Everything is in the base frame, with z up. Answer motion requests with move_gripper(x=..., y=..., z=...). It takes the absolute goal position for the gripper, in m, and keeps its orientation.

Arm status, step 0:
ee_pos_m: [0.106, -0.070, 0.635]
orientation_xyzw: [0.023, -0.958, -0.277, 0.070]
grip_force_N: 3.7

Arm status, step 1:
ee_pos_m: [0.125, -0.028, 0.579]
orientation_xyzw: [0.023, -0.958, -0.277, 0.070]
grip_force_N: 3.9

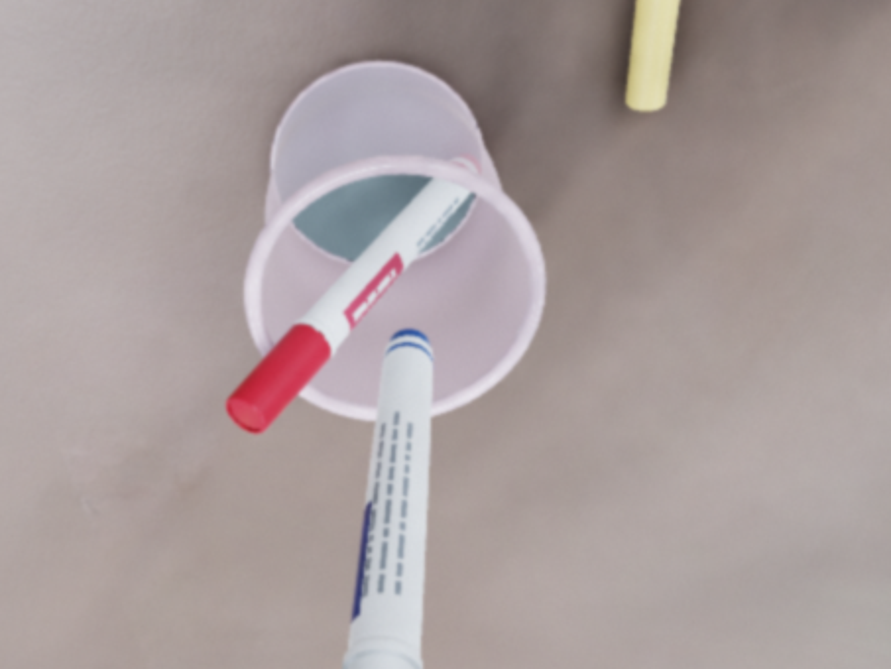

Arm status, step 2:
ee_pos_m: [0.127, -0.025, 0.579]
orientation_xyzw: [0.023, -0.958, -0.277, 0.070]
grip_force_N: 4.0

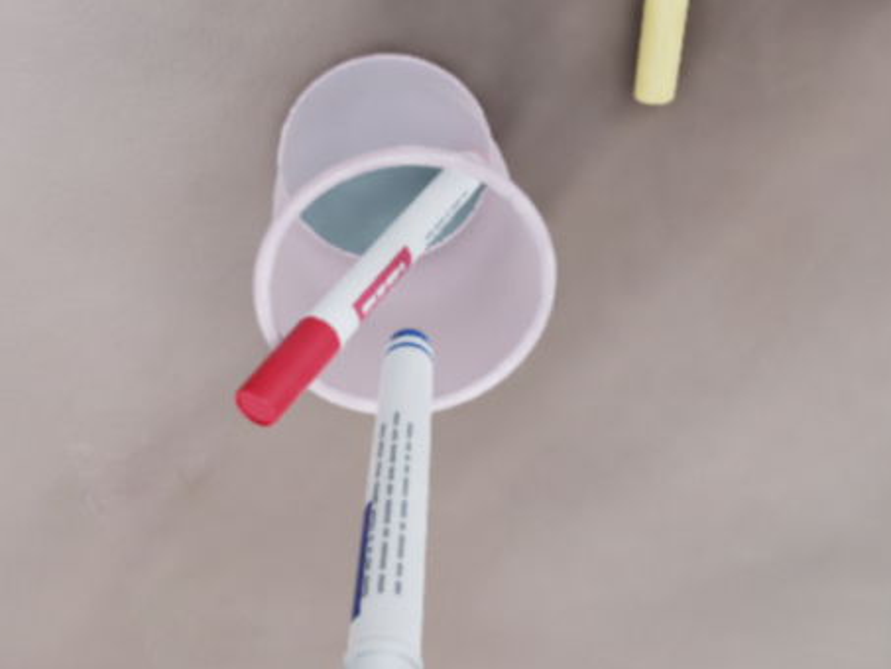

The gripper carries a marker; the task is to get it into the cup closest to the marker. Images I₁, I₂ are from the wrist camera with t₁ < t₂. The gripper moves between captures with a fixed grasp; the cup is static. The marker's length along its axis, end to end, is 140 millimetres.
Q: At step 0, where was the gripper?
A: [0.106, -0.070, 0.635]
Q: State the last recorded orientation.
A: [0.023, -0.958, -0.277, 0.070]
